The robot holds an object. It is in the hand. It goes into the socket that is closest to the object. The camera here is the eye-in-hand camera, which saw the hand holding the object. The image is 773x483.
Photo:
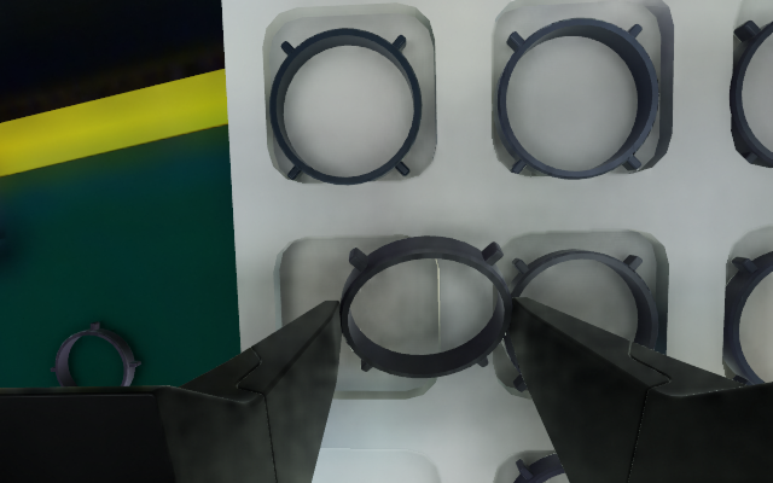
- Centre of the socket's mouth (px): (356,318)
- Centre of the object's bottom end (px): (423,303)
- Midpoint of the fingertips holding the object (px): (419,317)
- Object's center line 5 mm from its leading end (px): (425,315)
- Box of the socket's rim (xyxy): [271, 233, 441, 400]
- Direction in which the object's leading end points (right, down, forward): [-0.01, -0.53, 0.84]
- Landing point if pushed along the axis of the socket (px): (421,295)

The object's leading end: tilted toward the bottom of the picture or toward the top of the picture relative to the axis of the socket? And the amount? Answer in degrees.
Up, 28°

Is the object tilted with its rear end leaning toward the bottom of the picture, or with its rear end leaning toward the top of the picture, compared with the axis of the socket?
Down

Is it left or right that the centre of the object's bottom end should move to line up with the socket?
Left

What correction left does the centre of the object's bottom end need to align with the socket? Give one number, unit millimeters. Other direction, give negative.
20

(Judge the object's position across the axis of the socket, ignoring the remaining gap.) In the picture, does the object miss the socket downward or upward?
It misses upward in the picture.

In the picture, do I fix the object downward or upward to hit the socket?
Fix it downward in the picture.

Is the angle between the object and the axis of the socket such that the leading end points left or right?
Left

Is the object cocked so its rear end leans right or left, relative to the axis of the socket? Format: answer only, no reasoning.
Right
